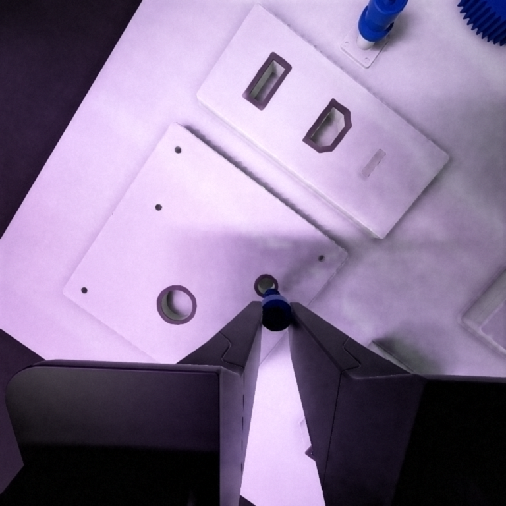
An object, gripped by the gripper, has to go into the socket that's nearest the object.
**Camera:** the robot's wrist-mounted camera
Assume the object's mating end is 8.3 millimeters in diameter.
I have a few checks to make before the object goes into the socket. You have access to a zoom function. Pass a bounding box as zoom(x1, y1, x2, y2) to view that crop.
zoom(230, 240, 330, 340)
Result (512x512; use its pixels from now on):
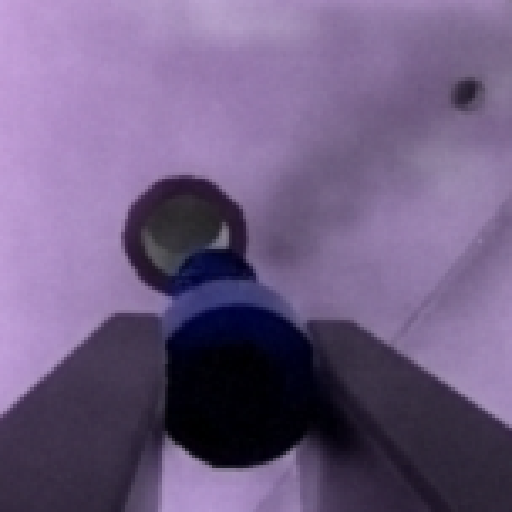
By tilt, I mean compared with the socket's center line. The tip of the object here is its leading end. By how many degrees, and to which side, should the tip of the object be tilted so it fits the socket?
2° to the right
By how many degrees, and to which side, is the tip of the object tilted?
2° to the left
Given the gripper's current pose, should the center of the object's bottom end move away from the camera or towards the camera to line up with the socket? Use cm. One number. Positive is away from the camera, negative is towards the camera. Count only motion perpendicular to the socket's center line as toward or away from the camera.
-0.32
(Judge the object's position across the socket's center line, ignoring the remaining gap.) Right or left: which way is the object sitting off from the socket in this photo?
right
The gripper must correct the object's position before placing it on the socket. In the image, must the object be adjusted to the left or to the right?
To the left
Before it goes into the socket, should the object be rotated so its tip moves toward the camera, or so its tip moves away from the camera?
It should be rotated so its tip moves toward the camera.
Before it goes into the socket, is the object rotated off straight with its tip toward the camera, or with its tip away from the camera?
It's rotated with its tip away from the camera.
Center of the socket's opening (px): x=185, y=238
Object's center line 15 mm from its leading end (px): x=225, y=335
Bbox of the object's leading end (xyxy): [172, 246, 257, 330]
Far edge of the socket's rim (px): x=188, y=280
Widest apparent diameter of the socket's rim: 86 px
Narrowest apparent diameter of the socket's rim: 83 px
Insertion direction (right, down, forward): [0.04, -0.13, 0.99]
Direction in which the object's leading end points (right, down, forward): [0.01, -0.10, 1.00]
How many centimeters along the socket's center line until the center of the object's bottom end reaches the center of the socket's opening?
Can't tell exactly from nearly end-on: roughly 0.20 to 1.70 cm. A look from the side would help.
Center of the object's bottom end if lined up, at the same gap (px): x=186, y=258
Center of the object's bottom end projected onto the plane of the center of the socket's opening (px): x=212, y=266
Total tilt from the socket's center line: 2°
